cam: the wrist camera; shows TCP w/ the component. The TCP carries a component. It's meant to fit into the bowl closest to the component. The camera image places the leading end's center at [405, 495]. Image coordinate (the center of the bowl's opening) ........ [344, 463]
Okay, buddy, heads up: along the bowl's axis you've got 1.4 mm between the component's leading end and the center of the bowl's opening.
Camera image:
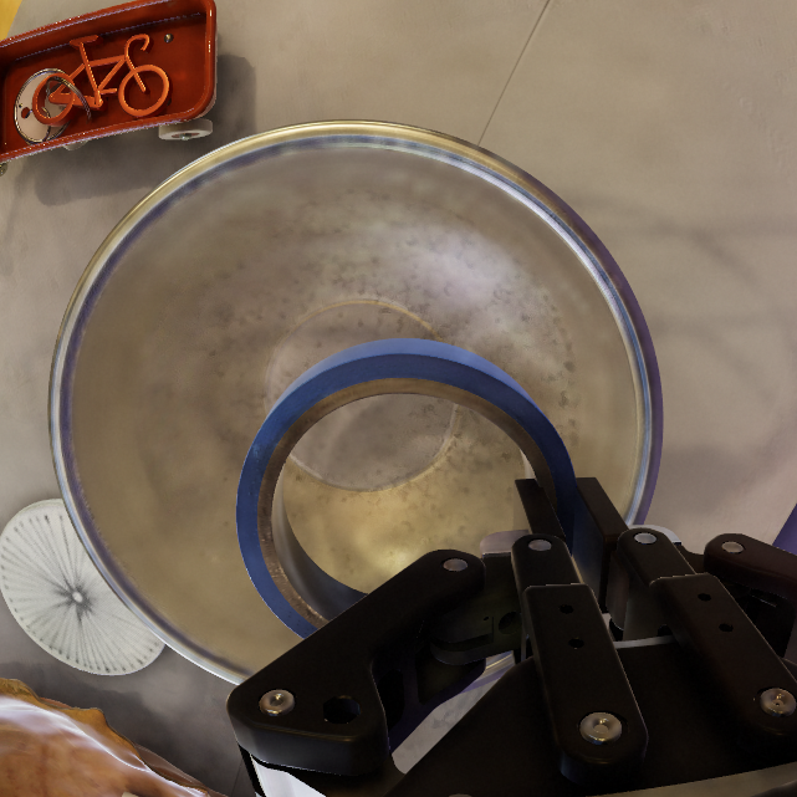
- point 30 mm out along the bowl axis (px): [334, 507]
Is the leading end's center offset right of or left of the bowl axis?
right
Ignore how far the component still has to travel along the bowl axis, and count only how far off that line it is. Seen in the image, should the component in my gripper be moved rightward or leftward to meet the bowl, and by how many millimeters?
Leftward, 19 mm
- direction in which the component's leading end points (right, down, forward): [-0.10, -0.37, 0.93]
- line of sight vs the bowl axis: 22°
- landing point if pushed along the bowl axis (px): [404, 493]
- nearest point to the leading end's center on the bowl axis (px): [343, 465]
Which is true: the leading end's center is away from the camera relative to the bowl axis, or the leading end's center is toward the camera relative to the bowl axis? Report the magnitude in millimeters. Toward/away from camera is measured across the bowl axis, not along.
away, 8 mm
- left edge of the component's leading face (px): [249, 480]
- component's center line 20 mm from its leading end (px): [405, 525]
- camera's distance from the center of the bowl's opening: 18.3 cm
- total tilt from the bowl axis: 1°
